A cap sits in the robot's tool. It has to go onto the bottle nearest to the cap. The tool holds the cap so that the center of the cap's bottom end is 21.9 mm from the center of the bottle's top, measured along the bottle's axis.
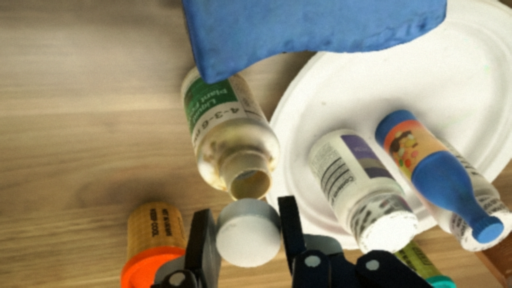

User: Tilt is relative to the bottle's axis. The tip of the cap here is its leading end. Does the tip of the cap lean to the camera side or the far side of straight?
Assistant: It leans to the far side, by 13°.
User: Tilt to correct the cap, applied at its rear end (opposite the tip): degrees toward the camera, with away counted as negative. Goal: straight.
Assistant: -13°
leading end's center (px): (248, 225)
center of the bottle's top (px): (250, 186)
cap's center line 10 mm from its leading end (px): (248, 240)
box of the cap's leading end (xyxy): [216, 197, 280, 250]
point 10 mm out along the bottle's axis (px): (256, 200)
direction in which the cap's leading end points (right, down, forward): [-0.02, -0.45, 0.90]
